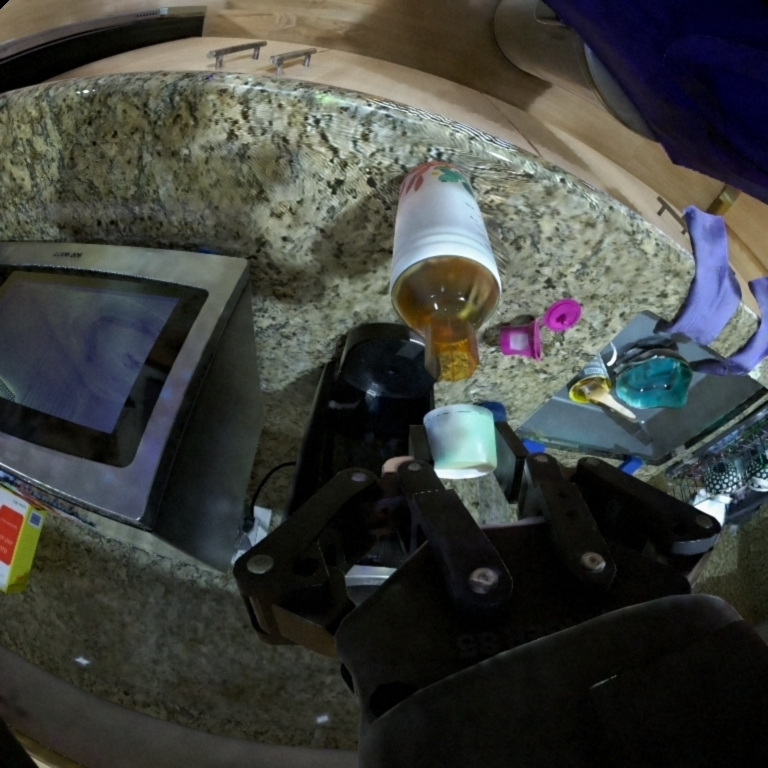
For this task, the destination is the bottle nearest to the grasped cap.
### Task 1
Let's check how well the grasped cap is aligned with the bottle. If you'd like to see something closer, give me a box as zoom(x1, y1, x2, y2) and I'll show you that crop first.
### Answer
zoom(360, 290, 580, 510)
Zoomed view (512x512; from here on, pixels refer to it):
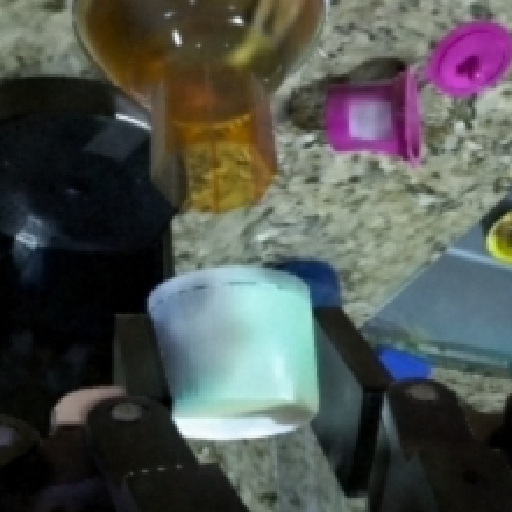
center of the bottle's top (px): [214, 176]
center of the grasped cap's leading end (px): [228, 298]
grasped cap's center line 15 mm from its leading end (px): [231, 372]
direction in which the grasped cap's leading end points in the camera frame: [0.04, -0.88, 0.47]
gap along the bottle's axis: 28 mm
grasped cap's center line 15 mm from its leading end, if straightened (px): [231, 368]
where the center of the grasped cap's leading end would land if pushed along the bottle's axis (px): [222, 187]
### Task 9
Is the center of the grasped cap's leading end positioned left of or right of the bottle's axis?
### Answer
right
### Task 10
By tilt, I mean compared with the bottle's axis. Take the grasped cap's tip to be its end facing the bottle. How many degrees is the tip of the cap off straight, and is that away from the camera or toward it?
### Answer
8°, toward the camera
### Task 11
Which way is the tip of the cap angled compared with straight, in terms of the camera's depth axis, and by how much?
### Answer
Toward the camera, 8°
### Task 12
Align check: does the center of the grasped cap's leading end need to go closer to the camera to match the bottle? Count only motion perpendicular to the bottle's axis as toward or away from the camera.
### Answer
yes
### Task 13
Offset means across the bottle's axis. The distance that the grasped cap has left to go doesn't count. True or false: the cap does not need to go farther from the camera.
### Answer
True
